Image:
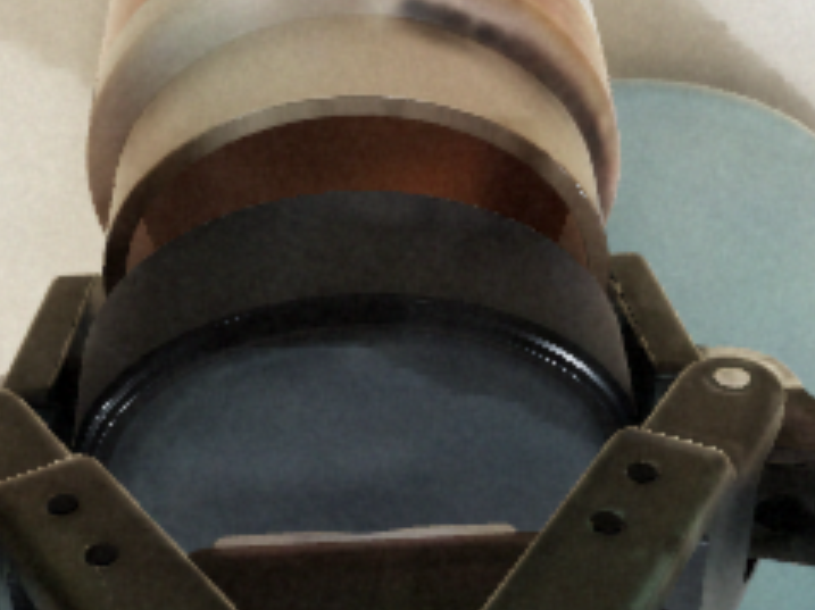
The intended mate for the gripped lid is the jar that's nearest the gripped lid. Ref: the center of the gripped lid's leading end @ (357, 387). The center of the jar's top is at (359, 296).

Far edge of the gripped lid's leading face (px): (360, 529)
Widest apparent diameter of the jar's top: 512 px
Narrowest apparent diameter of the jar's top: 349 px
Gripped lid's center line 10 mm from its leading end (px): (359, 445)
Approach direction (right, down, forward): [-0.05, -0.76, 0.65]
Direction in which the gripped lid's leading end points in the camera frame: [-0.07, -0.76, 0.64]
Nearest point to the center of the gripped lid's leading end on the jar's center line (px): (360, 314)
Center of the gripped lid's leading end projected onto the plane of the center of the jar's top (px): (356, 369)
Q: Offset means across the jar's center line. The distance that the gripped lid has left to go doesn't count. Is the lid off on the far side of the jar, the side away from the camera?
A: Yes
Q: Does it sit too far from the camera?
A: Yes.
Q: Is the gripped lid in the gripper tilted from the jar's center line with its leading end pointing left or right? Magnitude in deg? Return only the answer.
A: 1° left
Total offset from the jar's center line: 15 mm
